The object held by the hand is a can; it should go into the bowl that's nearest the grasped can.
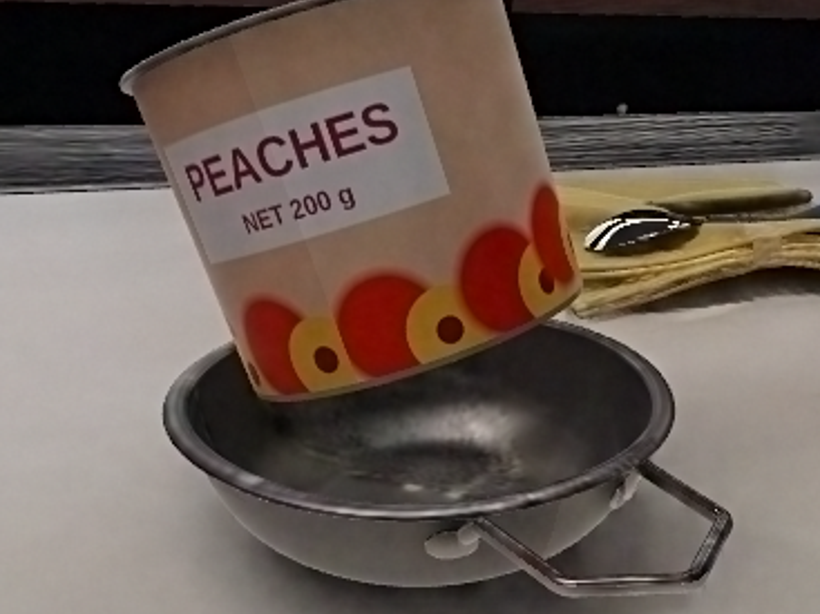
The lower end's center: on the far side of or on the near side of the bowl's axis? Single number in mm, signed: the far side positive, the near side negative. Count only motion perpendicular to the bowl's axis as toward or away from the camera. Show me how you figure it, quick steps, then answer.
Lower end at (421, 334), bowl at (426, 384)
Gap along the axis ≈ 13.3 mm
Pushed straight in, it lands at (422, 398)
Its miss has a component of 14.6 px to the near side
Scale that way ≈ 2.1 px/mm
Offset = 14.6 / 2.1 = 7.0 mm
Answer: -7.0
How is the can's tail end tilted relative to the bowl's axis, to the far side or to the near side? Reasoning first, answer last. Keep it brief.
If it were straight, the can would be seen about 69° from end-on
It's seen about 80° from end-on
Its tail end leans 80 - 69 = 11° to the far side, so its lower end points to the near side
Answer: Far side
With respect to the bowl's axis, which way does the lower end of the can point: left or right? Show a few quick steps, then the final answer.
Lower end at (421, 334)
50 mm back along its center line: (328, 63)
If it were straight, that would be at (418, 52)
The difference has a component of 92.3 px left
At about 6.0 px/mm, that's 92.3 / 6.0 = 15.4 mm
Its tail end leans asin(15.4 / 50) = 18° that way, so its lower end points right
Answer: Right
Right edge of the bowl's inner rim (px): (650, 382)
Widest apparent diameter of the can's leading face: 344 px
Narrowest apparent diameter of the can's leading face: 63 px
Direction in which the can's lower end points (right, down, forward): [0.29, 0.92, 0.28]
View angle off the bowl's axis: 66 degrees
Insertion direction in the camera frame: [-0.04, 0.91, 0.42]
